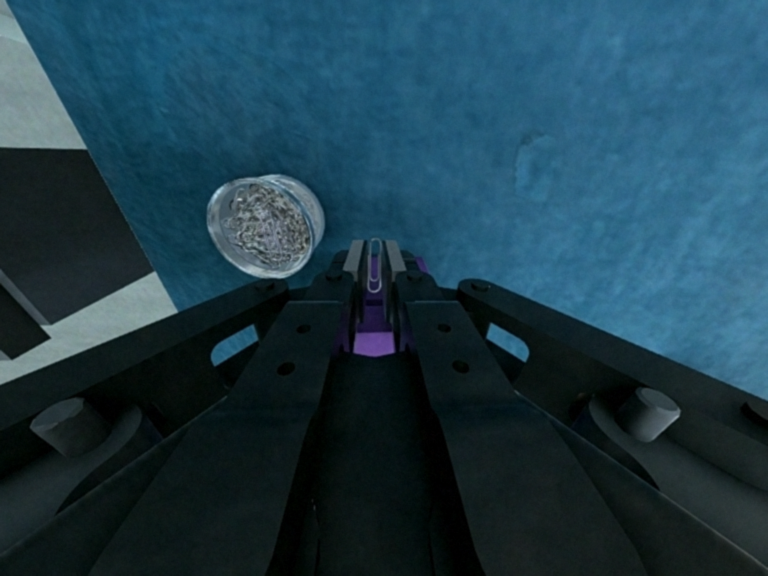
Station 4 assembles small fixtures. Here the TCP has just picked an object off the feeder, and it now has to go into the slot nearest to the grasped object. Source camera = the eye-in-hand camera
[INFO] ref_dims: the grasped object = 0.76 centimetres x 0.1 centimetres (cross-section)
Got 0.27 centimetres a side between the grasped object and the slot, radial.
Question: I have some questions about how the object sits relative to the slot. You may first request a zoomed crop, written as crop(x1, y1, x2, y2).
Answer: crop(310, 220, 420, 330)
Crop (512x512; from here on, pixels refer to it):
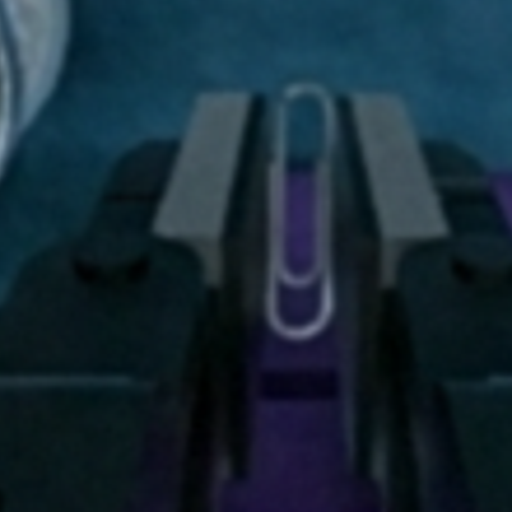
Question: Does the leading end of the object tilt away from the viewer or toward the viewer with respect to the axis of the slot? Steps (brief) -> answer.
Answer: If it were straight, the object would be seen about 59° from end-on
It's seen about 68° from end-on
Its tail end leans 68 - 59 = 9° away from the viewer, so its leading end points toward the viewer
Answer: toward
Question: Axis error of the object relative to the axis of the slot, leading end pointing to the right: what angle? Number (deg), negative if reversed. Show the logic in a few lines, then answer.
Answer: Leading end at (299, 337)
20 mm back along its center line: (300, 166)
If it were straight, that would be at (296, 174)
The difference has a component of 4.5 px to the right
At about 9.37 px/mm, that's 4.5 / 9.37 = 0.5 mm
Its tail end leans asin(0.5 / 20) = 1° that way, so its leading end points to the left
Answer: -1
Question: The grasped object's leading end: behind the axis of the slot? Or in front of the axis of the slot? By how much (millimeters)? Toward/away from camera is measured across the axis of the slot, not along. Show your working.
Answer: Leading end at (299, 337), slot at (284, 384)
Gap along the axis ≈ 6.4 mm
Pushed straight in, it lands at (300, 383)
Its miss has a component of 1.1 px away from the viewer
Scale that way ≈ 4.7 px/mm
Offset = 1.1 / 4.7 = 0.2 mm
Answer: behind, 0.2 mm
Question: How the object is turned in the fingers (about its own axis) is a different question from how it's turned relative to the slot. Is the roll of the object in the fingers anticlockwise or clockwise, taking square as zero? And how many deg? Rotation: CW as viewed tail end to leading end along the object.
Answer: Can't tell exactly from this view: somewhere between 7° anticlockwise and 37° anticlockwise. A closer look or another angle would help.
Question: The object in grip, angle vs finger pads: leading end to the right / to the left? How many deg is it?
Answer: 0°
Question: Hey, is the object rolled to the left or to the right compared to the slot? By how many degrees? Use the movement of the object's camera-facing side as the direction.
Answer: Can't tell exactly from this view: somewhere between 11° right and 42° right. A closer look or another angle would help.
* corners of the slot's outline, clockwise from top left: (230, 370), (339, 369), (340, 399), (227, 401)
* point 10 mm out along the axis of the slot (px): (282, 311)
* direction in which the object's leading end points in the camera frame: [-0.02, 0.93, 0.36]
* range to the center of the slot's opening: 12.6 cm
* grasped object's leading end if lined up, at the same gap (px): (283, 338)
